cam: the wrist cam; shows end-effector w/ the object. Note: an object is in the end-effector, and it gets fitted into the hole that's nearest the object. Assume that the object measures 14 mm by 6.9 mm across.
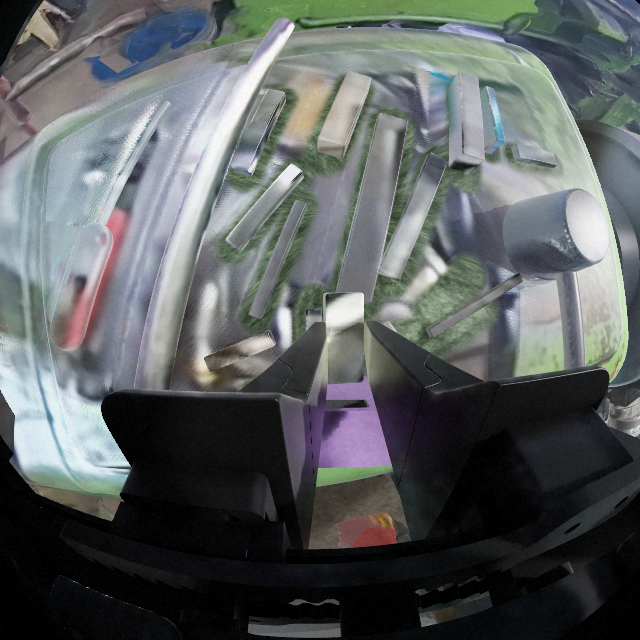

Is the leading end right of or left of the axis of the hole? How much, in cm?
0.0 cm

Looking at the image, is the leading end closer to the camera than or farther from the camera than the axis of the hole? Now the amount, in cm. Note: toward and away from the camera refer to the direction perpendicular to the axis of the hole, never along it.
Closer, 0.2 cm

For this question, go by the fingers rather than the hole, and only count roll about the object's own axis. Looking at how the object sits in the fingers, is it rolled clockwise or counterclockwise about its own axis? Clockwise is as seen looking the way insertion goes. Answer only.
Counterclockwise

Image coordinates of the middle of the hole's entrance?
(343, 403)

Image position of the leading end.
(344, 381)

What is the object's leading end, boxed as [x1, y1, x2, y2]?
[324, 377, 364, 385]

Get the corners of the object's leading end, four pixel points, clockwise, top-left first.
(324, 379), (359, 377), (364, 382), (326, 385)

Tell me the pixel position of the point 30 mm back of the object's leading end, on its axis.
(343, 301)

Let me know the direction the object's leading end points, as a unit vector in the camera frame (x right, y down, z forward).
[0.02, 0.99, 0.11]

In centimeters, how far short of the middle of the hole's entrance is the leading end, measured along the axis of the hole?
0.9 cm

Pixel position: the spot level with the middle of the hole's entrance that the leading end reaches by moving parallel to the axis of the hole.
(343, 404)
